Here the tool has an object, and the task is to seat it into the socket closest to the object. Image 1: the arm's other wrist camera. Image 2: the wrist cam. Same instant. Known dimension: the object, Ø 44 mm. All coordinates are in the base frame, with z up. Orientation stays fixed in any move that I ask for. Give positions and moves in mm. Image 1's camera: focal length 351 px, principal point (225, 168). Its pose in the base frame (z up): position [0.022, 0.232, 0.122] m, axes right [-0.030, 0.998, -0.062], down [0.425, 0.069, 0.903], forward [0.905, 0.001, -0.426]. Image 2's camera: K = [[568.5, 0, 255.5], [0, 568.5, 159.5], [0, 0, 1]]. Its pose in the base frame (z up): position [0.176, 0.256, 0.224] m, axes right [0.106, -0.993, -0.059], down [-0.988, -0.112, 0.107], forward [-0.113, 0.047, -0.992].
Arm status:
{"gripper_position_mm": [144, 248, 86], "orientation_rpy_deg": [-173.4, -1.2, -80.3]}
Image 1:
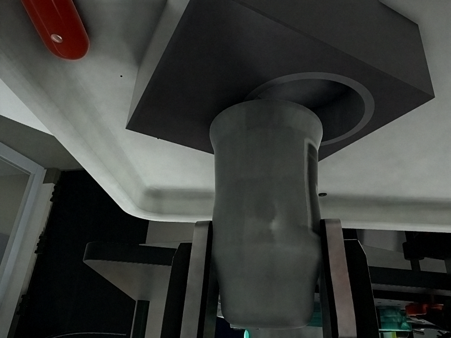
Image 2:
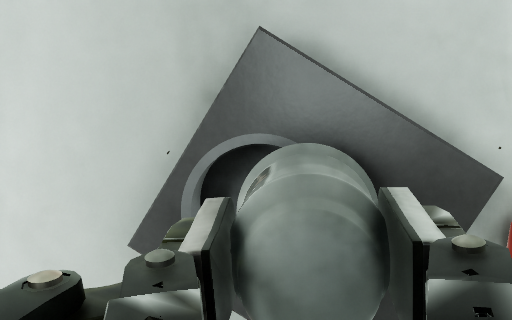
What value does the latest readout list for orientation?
[-173.4, -1.2, -80.3]
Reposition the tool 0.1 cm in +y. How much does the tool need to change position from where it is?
[0, 1, 0]
